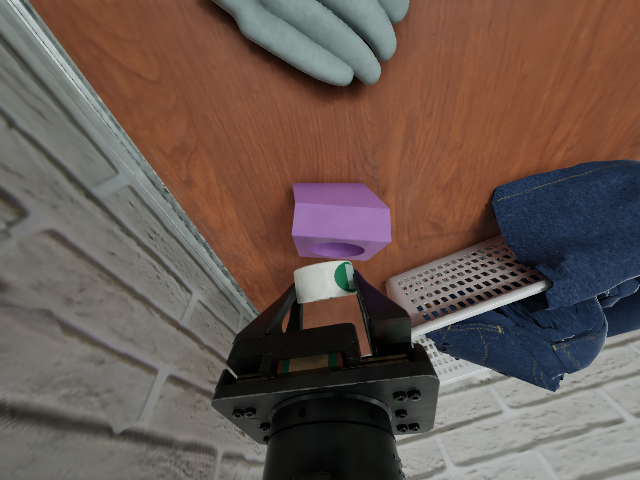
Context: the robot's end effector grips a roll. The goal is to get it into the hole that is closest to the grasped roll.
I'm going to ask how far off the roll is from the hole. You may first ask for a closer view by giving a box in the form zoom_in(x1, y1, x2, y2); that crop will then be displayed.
zoom_in(260, 180, 410, 330)
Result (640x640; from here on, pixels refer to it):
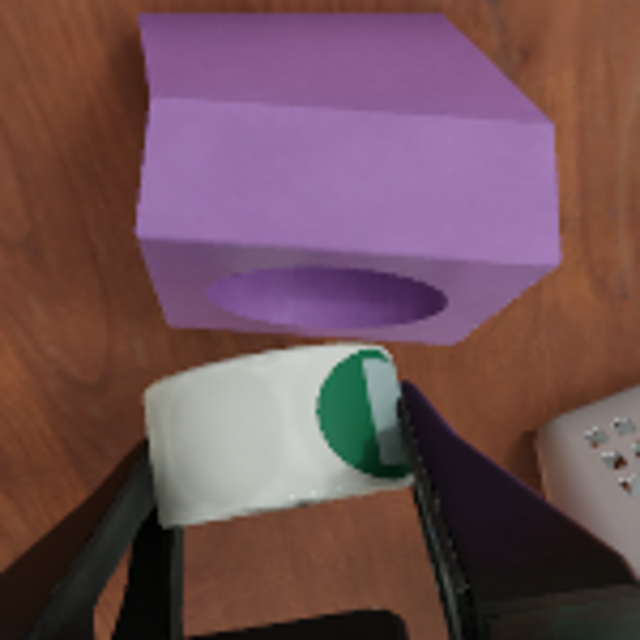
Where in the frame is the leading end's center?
[266, 372]
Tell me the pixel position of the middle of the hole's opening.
[325, 301]
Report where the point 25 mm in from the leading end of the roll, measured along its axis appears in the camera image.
[286, 491]
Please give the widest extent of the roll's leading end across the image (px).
249 px
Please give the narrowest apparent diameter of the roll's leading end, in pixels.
38 px
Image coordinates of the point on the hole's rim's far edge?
[321, 327]
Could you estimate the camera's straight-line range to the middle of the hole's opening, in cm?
19.1 cm
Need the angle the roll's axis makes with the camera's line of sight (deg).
81.3°
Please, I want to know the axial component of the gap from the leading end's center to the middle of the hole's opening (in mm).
18 mm
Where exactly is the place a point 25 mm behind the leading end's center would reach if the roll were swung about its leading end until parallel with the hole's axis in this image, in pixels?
[259, 492]
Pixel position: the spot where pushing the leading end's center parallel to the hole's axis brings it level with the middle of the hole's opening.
[271, 290]
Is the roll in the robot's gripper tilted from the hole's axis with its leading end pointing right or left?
Left
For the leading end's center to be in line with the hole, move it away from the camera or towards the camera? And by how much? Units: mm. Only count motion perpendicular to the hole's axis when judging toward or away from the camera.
Hard to tell from this view: probably between 1 mm towards and 16 mm away. A closer look or another angle would help.
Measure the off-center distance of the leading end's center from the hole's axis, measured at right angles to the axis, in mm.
14 mm
